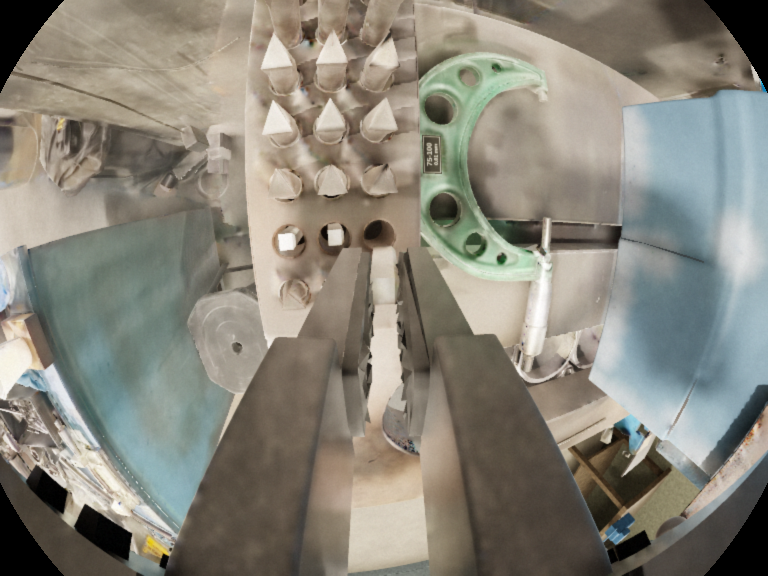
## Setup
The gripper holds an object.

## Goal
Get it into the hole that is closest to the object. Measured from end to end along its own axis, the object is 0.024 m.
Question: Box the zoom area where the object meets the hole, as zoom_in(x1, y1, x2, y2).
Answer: zoom_in(310, 210, 440, 340)
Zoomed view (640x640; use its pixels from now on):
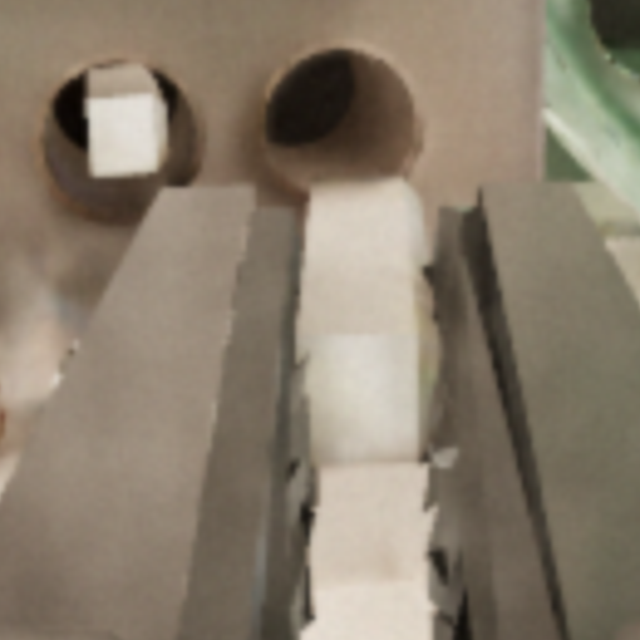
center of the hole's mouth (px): [341, 125]
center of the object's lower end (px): [366, 226]
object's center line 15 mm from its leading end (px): [367, 325]
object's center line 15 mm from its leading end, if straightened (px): [425, 290]
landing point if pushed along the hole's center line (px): [295, 150]

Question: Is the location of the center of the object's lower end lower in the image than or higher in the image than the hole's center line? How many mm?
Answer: lower, 1.8 mm

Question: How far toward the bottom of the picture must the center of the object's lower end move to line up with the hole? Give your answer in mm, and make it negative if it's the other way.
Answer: -1.8

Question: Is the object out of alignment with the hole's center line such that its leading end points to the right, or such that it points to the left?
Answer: right

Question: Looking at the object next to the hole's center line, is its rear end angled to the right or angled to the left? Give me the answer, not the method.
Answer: left

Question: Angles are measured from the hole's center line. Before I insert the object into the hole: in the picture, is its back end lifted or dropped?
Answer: Dropped

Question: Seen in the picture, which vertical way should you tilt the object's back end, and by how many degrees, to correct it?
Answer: Up, 6°
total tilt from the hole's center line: 12°
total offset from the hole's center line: 4.0 mm
